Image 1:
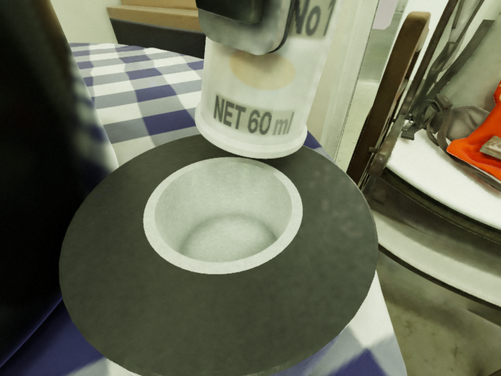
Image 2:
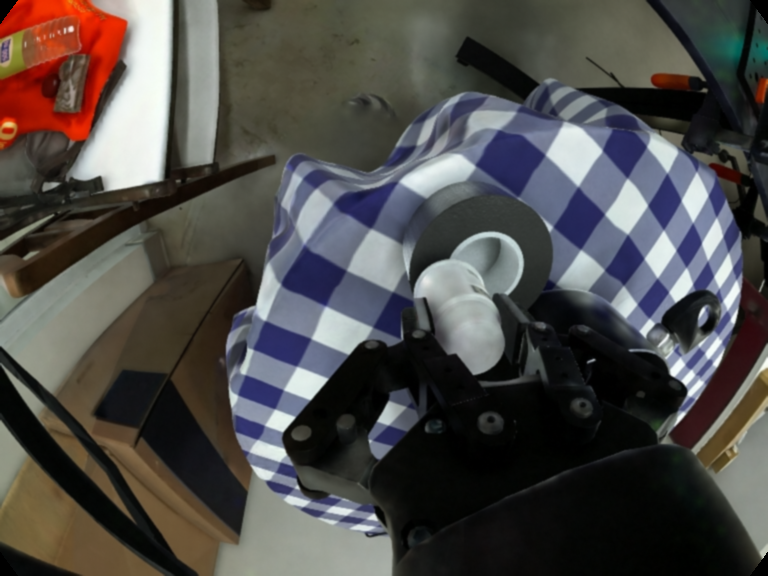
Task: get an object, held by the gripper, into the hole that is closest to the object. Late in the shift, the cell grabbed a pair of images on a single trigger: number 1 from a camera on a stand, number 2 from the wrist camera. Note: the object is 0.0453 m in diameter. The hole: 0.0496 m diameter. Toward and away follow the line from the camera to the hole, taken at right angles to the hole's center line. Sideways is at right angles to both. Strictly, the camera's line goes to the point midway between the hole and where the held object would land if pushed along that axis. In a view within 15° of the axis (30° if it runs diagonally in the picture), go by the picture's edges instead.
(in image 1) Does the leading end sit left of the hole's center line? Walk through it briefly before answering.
Leading end at (251, 124), hole at (224, 201)
Gap along the axis ≈ 16.2 mm
Pushed straight in, it lands at (251, 157)
Its miss has a component of 28.6 px right
Scale that way ≈ 2.42 px/mm
Offset = 28.6 / 2.42 = 11.8 mm
Answer: no

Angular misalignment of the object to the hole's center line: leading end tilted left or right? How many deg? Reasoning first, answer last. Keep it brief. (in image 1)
Leading end at (251, 124)
20 mm back along its center line: (261, 74)
If it were straight, that would be at (251, 72)
The difference has a component of 9.8 px right
At about 2.82 px/mm, that's 9.8 / 2.82 = 3.5 mm
Its tail end leans asin(3.5 / 20) = 10° that way, so its leading end points left
Answer: left, 10°

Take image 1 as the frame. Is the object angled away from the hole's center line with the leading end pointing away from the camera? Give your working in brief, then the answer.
Leading end at (251, 124)
20 mm back along its center line: (261, 74)
If it were straight, that would be at (251, 72)
The difference has a component of 1.1 px towards the camera
At about 0.94 px/mm, that's 1.1 / 0.94 = 1.2 mm
Its tail end leans asin(1.2 / 20) = 3° that way, so its leading end points away from the camera
Answer: yes

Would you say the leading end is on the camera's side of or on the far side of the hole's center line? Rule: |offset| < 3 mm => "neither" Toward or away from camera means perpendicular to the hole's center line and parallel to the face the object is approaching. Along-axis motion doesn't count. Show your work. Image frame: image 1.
Image 1: leading end at (251, 124), hole at (224, 201)
Image 2: leading end at (449, 293), hole at (486, 271)
Let g be the gap along the axis, d the offset away from image 1's camera, and s the offset to the right in image 1
s ≈ 11.8 mm
In image 1 it looks 30.2 mm out along the axis: 0.7 g + 0.71 d - 0.07 s = 30.2
In image 2 it looks -27.2 mm across the axis (right is positive): -1.0 d + 0.03 s = -27.2
Solving: g = 16.4 mm, d = 27.6 mm
Answer: far side
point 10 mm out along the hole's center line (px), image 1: (222, 181)
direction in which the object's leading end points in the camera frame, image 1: [-0.17, 0.70, 0.70]
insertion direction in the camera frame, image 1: [0.00, 0.74, 0.67]
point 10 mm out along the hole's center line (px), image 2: (490, 277)
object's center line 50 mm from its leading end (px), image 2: (466, 329)
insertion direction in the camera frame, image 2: [-0.04, -0.50, 0.87]
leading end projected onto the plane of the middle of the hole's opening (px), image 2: (444, 281)

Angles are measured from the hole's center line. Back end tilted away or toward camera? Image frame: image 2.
toward

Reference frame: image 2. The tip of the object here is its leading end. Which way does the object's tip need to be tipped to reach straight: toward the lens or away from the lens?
Toward the lens, by 10°.
